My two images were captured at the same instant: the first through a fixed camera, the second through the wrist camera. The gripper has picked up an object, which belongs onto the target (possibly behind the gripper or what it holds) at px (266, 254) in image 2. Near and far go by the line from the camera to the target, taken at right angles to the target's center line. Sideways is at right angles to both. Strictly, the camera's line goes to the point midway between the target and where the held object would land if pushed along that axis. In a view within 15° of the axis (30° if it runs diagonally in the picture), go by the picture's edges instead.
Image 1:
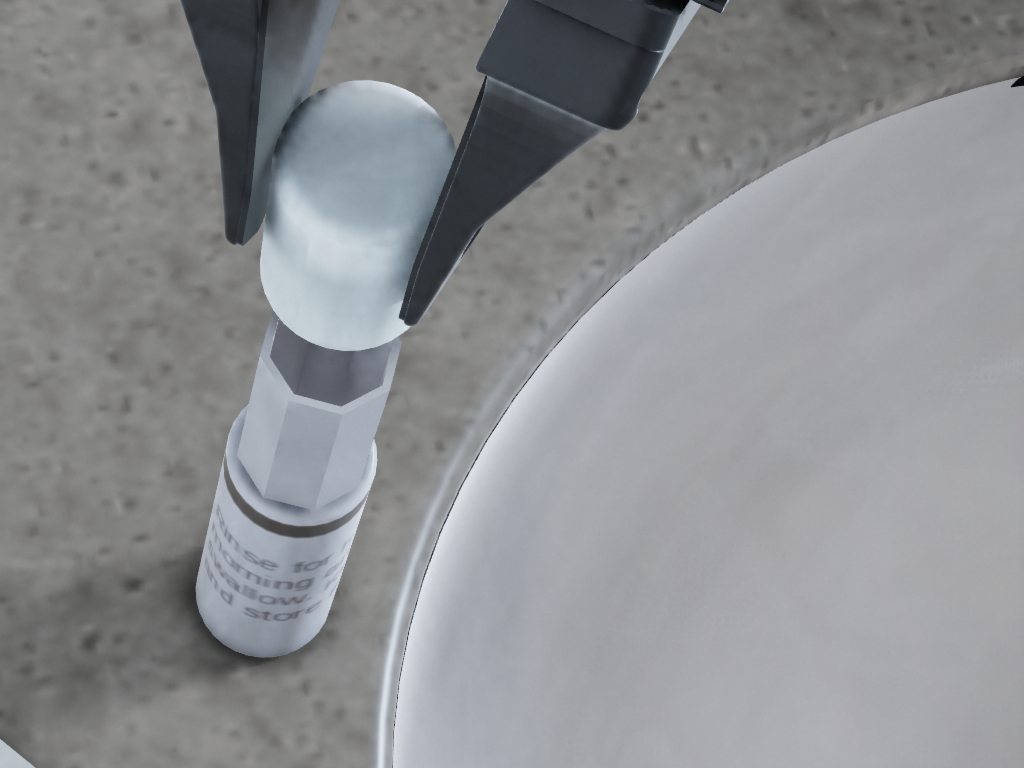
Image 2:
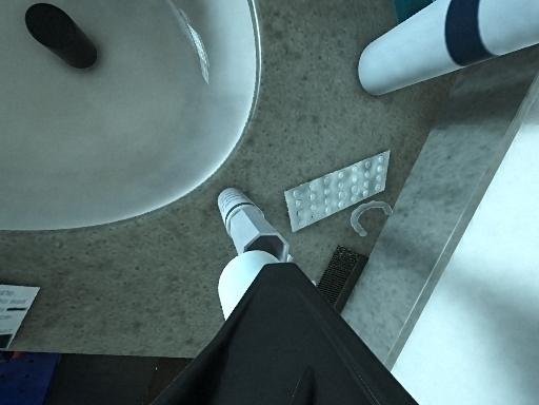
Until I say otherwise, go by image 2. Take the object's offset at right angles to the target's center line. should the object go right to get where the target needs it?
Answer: yes

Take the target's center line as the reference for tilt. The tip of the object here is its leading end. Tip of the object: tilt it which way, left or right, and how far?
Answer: 4° to the right

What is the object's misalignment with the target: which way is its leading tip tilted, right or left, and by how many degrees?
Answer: Left, 4 degrees

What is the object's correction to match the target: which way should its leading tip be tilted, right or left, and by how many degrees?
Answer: Right, 4 degrees

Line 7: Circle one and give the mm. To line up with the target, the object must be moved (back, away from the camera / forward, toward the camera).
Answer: Forward, toward the camera, 4.1 mm
